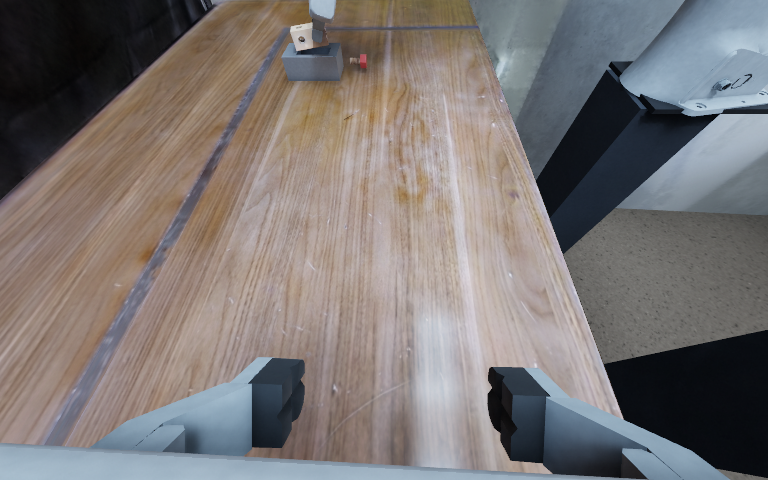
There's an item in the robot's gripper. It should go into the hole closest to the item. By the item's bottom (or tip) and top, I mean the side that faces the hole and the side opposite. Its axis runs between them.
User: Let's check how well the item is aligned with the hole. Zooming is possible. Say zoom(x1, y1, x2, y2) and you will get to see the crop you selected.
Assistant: zoom(260, 0, 360, 100)
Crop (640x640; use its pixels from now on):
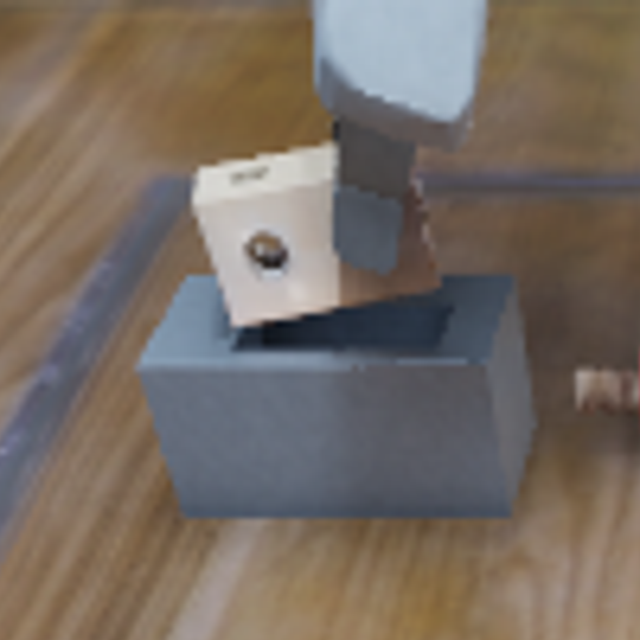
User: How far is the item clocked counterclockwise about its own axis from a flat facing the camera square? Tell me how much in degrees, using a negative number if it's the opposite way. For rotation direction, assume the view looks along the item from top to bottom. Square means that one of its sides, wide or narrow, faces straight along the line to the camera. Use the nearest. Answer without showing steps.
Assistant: -4.6
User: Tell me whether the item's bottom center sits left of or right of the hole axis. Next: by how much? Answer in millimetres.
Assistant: Left, 0.2 mm
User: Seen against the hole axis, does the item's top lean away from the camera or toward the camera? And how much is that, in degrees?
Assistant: Away, 3.5°
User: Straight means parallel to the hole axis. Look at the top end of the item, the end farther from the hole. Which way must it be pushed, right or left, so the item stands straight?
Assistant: Right
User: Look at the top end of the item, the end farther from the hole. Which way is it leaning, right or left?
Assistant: Left
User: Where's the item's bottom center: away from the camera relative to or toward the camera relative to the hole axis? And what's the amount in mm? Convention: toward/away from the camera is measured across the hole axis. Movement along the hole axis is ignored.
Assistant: Can't tell exactly from this view: somewhere between 7.0 mm toward and 12.0 mm away. I'd look again from closer, or from another side.
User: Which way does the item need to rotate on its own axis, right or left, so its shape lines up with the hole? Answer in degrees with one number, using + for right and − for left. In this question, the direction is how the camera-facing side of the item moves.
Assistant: -12.9
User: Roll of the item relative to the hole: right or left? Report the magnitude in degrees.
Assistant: Right, 12.9°
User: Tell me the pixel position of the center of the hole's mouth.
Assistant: (344,326)
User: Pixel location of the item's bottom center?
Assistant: (335,291)
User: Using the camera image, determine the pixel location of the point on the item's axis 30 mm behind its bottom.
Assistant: (301,165)
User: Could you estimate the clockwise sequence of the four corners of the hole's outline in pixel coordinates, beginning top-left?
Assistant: (254,304), (454,304), (438,349), (231,350)
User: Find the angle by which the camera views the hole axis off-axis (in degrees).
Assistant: 69.6°
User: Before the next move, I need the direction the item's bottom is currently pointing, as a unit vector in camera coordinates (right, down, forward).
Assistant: [0.10, 0.58, 0.81]
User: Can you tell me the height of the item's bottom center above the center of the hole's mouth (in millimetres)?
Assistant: 8.2 mm
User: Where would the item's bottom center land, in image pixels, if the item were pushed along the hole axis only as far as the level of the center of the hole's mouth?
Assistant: (342,323)
